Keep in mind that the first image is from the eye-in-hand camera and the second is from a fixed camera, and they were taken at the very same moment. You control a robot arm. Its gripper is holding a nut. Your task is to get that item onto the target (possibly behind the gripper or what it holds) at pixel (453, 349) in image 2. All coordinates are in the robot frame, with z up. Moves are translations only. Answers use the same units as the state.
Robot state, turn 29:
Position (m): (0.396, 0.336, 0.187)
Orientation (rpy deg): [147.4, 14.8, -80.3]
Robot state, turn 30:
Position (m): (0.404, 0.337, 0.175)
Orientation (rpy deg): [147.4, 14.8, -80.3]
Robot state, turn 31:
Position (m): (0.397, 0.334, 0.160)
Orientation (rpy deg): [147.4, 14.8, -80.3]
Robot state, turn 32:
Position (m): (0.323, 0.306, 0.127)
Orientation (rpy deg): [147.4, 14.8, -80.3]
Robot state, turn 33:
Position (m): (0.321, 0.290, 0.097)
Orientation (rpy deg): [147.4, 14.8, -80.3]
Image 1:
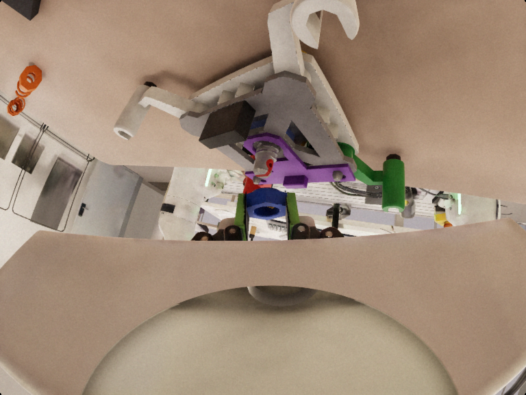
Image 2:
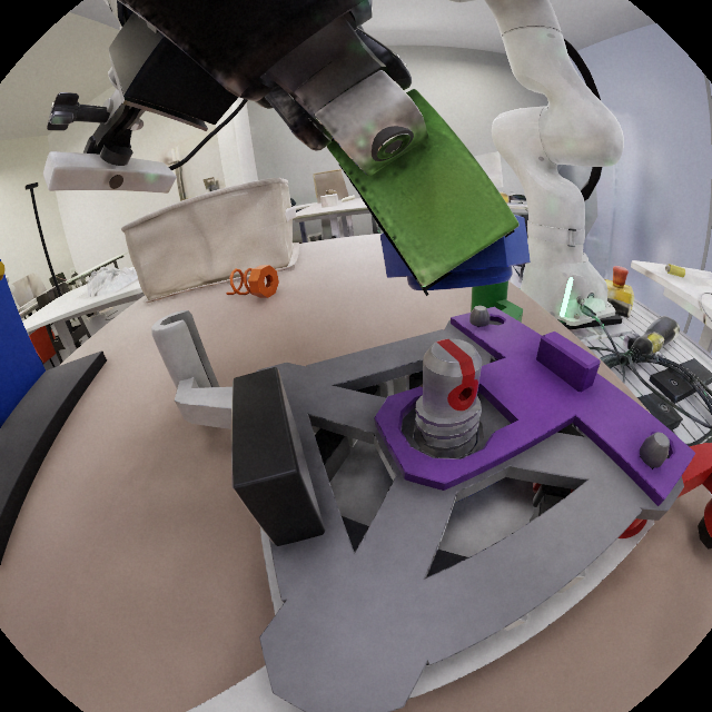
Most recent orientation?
[147.4, 14.8, -80.3]
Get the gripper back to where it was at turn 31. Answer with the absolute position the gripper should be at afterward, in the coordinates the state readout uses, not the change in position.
(0.397, 0.334, 0.160)
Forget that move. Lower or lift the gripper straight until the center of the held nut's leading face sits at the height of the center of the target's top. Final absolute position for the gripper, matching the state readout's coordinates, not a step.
(0.321, 0.290, 0.082)
